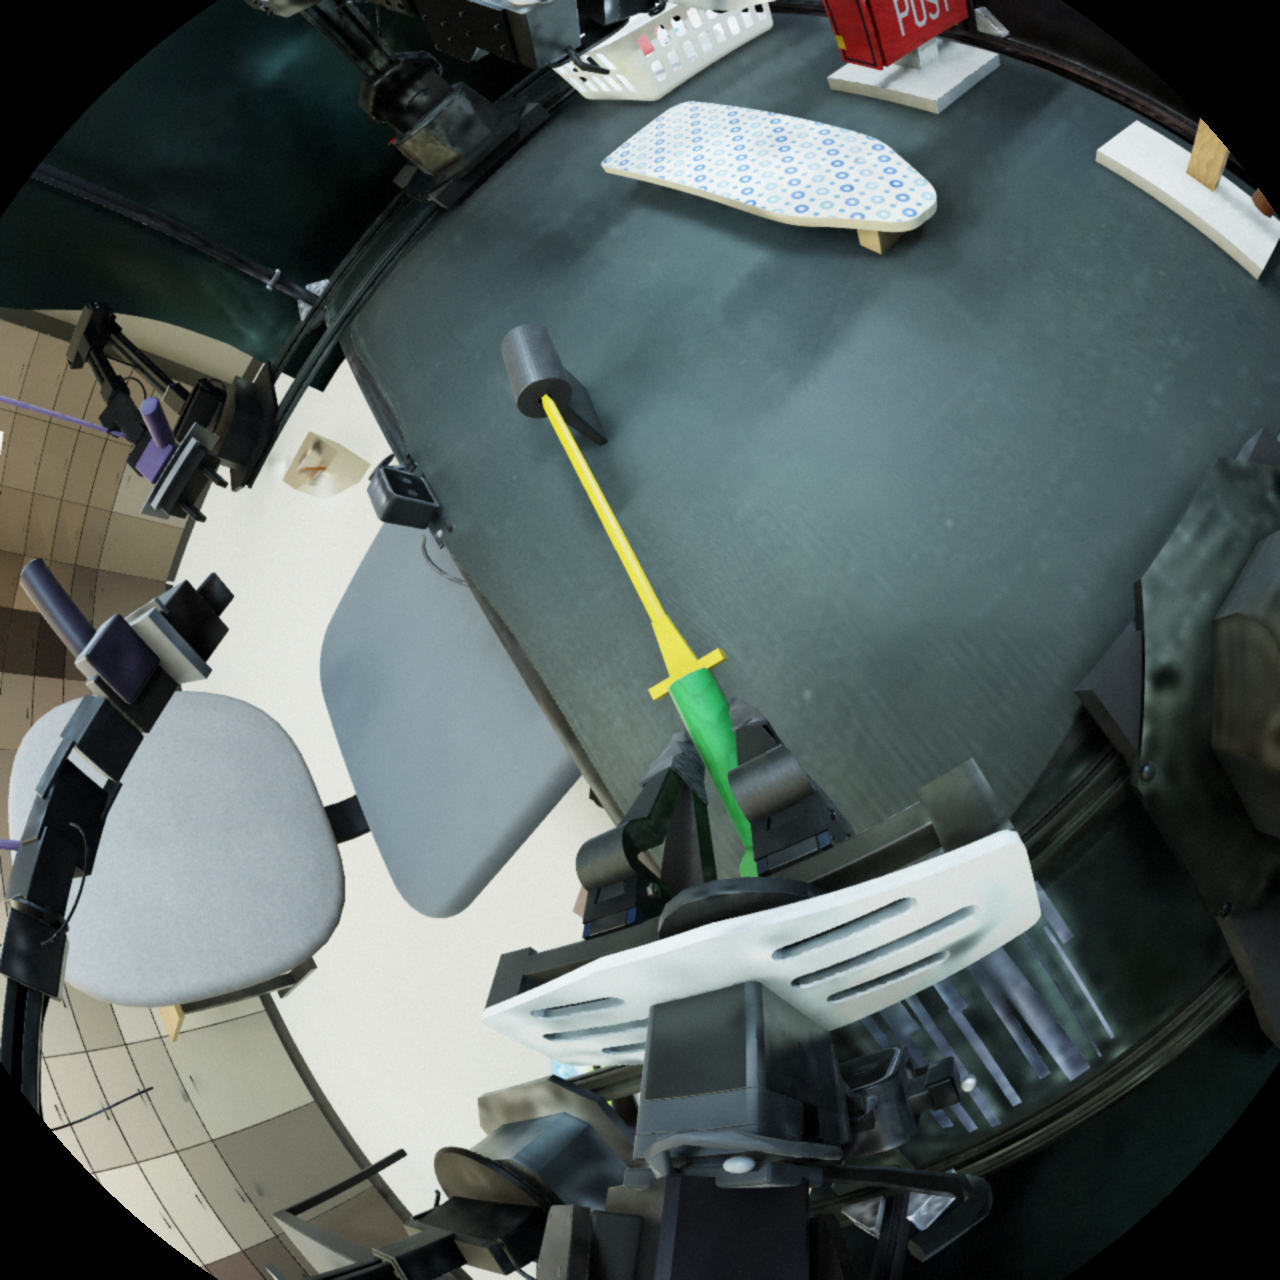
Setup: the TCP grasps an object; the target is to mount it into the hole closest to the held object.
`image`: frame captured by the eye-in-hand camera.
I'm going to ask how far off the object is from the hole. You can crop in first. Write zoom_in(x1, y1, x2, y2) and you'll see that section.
zoom_in(500, 360, 600, 460)
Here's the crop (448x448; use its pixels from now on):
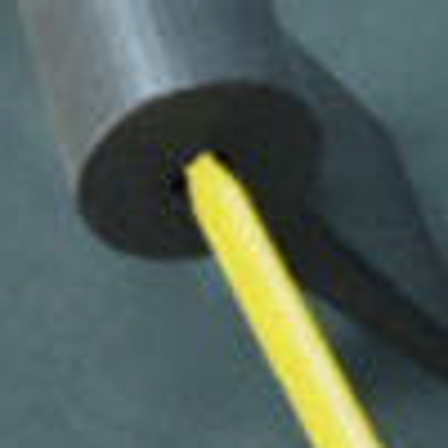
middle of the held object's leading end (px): (196, 161)
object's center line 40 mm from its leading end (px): (312, 381)
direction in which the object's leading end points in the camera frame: [-0.42, -0.86, 0.29]
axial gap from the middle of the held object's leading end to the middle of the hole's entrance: 4.1 mm
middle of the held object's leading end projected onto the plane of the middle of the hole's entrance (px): (189, 139)
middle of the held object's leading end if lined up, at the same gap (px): (208, 196)

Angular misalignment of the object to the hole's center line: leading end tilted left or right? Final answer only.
left

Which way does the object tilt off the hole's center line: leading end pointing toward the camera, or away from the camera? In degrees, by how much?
away, 1°

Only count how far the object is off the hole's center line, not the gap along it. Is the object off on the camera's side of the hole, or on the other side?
the camera's side

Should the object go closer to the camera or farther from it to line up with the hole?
Farther
